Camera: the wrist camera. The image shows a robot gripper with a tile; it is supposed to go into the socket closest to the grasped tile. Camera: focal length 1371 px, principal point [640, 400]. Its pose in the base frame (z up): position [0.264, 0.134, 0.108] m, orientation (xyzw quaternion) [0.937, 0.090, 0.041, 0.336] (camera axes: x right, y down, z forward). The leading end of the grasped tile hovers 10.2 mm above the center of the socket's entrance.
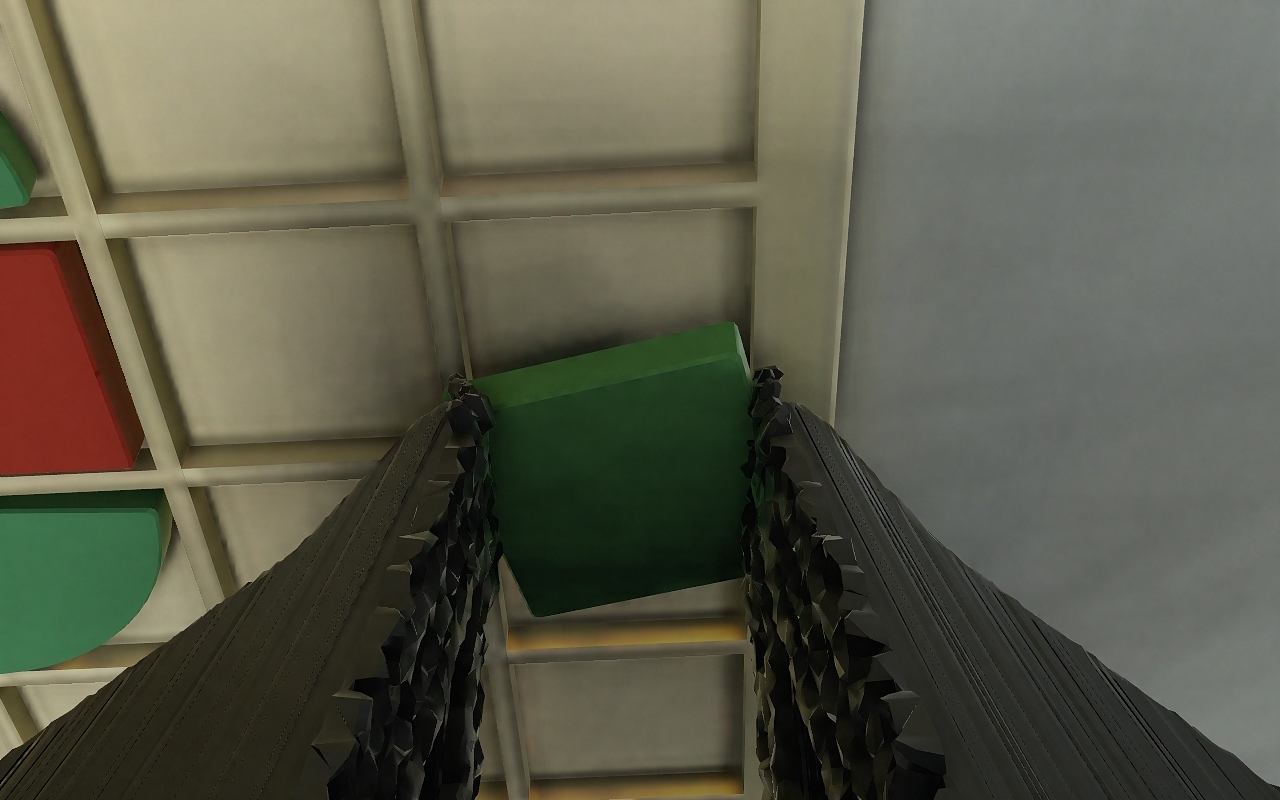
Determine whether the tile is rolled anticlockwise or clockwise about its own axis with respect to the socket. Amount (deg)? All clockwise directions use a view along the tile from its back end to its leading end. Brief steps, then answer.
Across its leading end, its midline runs from [491, 490] to [767, 431]
Matched to the socket, that would run from [483, 467] to [770, 455]
So it's rolled about 13° anticlockwise
So: anticlockwise, 13°
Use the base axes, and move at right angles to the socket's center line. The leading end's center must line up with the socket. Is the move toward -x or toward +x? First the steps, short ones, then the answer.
Move to the right ≈ -1.7 mm, along [0.98, 0.19, 0.00]
Move further from the camera ≈ -6.2 mm, along [0.19, -0.98, 0.00]
x: -1.7 × 0.98 + -6.2 × 0.19 = -2.8 mm
So: -x
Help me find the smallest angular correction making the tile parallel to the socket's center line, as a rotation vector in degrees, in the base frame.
[0, 0, 0]
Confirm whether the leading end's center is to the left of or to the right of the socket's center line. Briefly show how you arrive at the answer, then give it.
Leading end at [627, 461], socket at [607, 339]
Gap along the axis ≈ 10.2 mm
Pushed straight in, it lands at [626, 390]
Its miss has a component of 18.3 px to the right
Scale that way ≈ 10.57 px/mm
Offset = 18.3 / 10.57 = 1.7 mm
So: right
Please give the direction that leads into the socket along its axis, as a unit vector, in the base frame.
[0.00, 0.00, -1.00]
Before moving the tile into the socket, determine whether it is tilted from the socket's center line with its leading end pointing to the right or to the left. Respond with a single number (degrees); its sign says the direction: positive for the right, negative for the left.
0
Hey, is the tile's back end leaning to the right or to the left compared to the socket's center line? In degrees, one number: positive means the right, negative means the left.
0
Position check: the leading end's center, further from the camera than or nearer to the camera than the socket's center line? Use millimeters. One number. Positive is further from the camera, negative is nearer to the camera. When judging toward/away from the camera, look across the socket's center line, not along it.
+6.2
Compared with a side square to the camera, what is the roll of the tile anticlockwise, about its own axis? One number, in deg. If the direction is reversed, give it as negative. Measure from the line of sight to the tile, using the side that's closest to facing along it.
+15
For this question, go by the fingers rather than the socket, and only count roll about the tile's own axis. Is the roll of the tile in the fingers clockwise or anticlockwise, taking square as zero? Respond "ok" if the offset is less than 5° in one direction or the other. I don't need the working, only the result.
anticlockwise
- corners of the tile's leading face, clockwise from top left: [441, 384], [735, 317], [795, 531], [534, 584]
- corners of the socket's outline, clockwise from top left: [440, 218], [757, 205], [753, 444], [476, 455]
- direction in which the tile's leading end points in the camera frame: [-0.02, -0.63, 0.78]
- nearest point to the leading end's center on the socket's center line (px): [607, 409]
